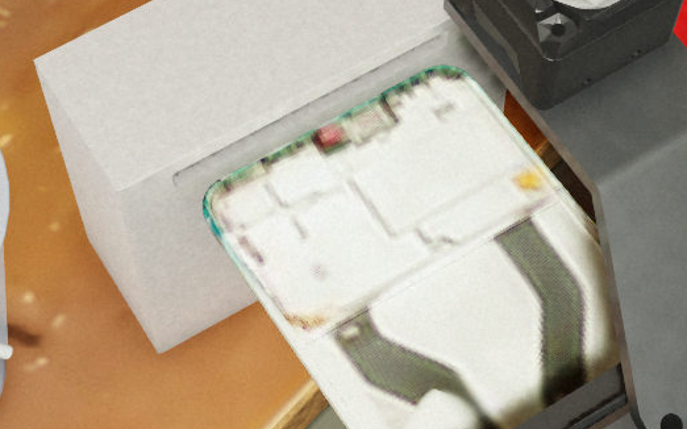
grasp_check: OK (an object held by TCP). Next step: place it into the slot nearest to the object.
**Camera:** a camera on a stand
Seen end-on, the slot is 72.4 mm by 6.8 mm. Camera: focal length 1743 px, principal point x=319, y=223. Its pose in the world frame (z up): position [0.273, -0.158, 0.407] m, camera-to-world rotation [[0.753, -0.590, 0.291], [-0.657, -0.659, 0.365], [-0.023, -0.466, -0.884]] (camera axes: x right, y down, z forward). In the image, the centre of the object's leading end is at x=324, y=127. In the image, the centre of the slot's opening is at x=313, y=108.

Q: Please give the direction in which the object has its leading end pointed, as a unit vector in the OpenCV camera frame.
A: [-0.52, -0.71, 0.47]
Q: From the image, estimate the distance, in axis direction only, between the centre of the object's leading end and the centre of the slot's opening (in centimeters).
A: 0.1 cm
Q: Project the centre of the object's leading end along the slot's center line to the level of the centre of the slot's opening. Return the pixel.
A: x=321, y=124
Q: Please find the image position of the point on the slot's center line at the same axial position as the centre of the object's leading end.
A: x=315, y=111
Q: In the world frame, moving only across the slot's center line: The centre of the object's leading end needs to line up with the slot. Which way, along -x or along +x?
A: -x
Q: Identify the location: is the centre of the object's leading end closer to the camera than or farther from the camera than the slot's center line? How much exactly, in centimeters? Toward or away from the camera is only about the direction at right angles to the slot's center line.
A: farther, 0.9 cm
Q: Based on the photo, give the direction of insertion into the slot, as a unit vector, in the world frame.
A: [0.17, 0.98, 0.00]
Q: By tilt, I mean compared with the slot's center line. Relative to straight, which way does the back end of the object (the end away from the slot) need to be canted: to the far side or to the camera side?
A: Far side
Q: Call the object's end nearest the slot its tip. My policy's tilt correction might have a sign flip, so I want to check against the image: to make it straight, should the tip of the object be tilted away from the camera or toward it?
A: The tip should be tilted toward the camera.
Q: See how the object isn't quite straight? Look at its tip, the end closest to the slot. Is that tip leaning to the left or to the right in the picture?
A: Left
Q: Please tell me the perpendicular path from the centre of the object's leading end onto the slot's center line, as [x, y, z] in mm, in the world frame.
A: [-2.1, 0.4, 8.7]
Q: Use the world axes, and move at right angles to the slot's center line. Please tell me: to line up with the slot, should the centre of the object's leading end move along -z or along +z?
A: +z
